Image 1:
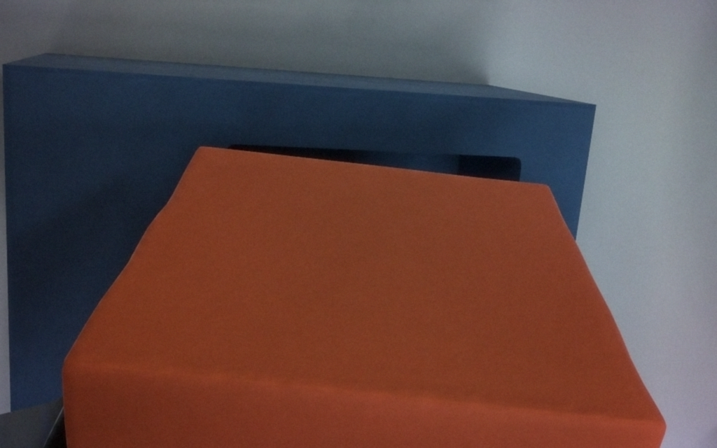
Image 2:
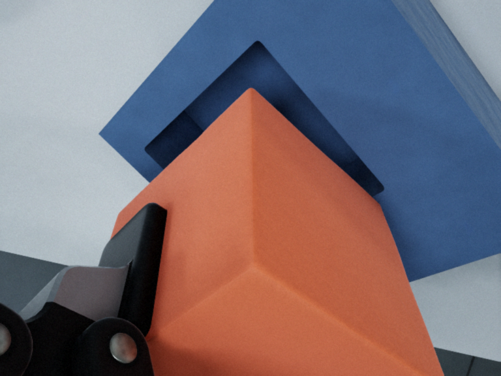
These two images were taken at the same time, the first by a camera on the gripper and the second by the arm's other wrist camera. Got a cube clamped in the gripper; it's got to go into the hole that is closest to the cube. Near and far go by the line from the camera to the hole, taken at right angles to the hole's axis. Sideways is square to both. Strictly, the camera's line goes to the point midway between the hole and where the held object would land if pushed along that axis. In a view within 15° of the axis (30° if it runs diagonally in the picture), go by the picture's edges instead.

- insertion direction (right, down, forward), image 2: [0.32, -0.57, 0.75]
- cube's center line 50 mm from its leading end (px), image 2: (252, 350)
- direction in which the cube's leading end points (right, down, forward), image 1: [0.03, -0.45, 0.89]
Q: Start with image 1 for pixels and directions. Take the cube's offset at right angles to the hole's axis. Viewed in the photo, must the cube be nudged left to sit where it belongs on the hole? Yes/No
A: No
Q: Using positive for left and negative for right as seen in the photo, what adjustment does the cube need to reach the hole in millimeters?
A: -6.3 mm
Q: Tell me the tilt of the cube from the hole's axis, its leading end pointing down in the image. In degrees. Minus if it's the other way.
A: -12
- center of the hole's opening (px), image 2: (254, 167)
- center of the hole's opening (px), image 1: (368, 304)
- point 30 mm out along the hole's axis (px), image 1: (414, 364)
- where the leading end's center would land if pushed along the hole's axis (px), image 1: (338, 292)
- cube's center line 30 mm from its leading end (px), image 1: (349, 428)
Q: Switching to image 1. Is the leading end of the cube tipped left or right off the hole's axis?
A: right
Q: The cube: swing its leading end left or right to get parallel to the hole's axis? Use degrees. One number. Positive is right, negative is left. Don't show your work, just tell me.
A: -16
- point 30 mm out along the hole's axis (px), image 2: (221, 223)
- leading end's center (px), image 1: (355, 317)
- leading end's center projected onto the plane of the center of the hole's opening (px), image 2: (262, 184)
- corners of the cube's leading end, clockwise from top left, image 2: (117, 213), (251, 84), (381, 204), (248, 292)
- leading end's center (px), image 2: (249, 208)
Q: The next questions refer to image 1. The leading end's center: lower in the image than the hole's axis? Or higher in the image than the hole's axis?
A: higher
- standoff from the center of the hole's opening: 14.0 mm
